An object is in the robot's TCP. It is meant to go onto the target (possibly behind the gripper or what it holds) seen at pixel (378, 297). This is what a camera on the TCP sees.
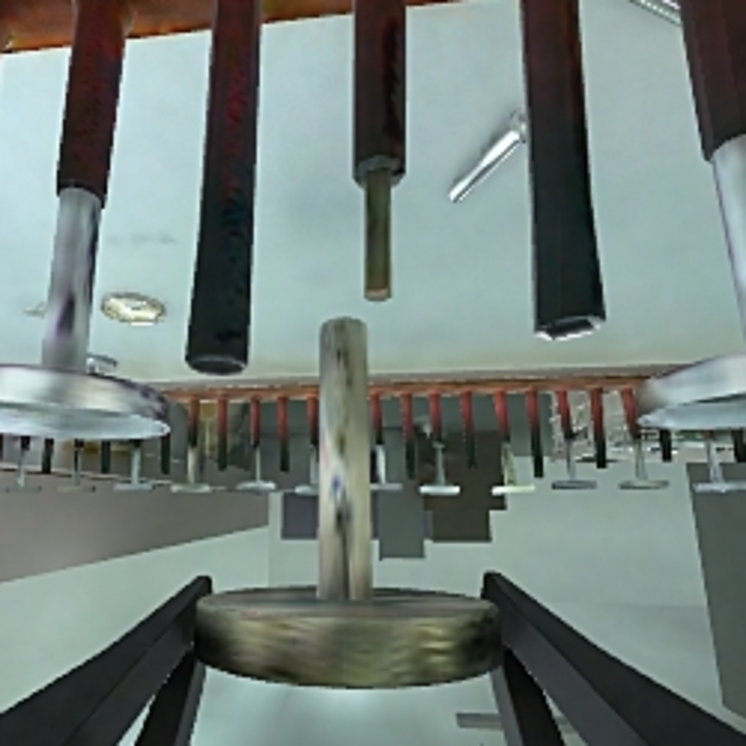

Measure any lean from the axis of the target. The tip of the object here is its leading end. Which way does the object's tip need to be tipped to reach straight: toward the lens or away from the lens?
Toward the lens, by 5°.

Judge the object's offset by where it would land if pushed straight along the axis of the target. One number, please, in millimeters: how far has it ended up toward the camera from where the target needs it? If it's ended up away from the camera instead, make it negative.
+10 mm

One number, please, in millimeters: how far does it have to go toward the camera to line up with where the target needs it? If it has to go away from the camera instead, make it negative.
-10 mm

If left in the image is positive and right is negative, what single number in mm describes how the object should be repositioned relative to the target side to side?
-10 mm

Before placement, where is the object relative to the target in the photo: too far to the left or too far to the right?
It's too far to the left.

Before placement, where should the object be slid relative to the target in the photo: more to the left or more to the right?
It should be slid more to the right.
